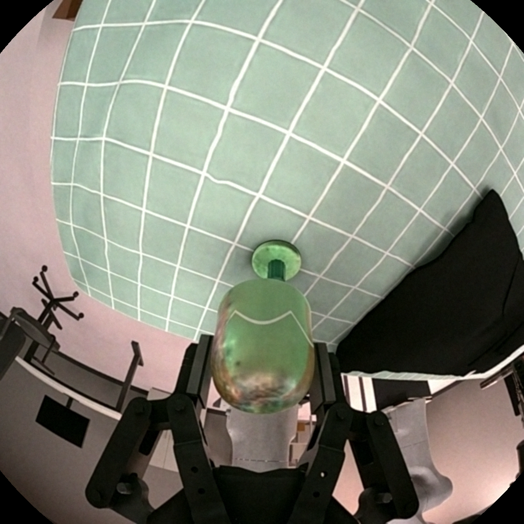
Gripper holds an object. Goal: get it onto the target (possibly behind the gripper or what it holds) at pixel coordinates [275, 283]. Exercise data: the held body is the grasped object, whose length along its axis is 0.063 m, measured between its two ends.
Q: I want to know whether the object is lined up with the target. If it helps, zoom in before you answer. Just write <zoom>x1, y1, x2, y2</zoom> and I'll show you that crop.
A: <zoom>210, 250, 340, 380</zoom>
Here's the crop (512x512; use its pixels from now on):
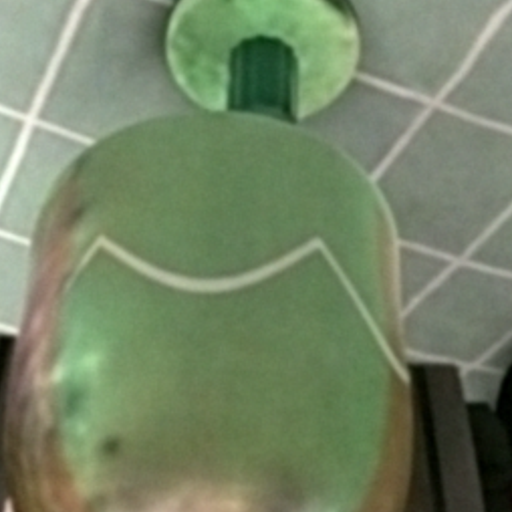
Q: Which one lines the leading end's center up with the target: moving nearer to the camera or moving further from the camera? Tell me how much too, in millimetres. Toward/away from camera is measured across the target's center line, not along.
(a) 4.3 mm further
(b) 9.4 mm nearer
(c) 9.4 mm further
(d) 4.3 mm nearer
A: d
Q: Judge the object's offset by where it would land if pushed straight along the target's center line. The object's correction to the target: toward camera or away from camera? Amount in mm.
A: Toward camera, 4.3 mm.
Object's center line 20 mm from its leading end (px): (211, 351)
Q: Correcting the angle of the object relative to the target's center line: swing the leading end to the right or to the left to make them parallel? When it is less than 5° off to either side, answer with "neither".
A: neither
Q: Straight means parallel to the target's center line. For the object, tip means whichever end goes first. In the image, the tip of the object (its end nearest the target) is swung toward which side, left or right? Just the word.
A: left
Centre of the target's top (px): (260, 130)
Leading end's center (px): (213, 264)
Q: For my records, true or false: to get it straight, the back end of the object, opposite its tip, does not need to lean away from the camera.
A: False
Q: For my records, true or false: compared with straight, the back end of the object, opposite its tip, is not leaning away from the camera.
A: True
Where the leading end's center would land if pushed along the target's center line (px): (222, 145)
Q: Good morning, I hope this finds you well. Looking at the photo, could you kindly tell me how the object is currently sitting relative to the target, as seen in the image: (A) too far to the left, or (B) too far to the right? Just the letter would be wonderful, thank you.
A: A
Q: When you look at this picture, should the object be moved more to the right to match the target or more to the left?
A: right
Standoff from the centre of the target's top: 27.3 mm
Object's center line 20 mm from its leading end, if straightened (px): (205, 369)
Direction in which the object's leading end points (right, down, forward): [0.02, -0.45, 0.89]
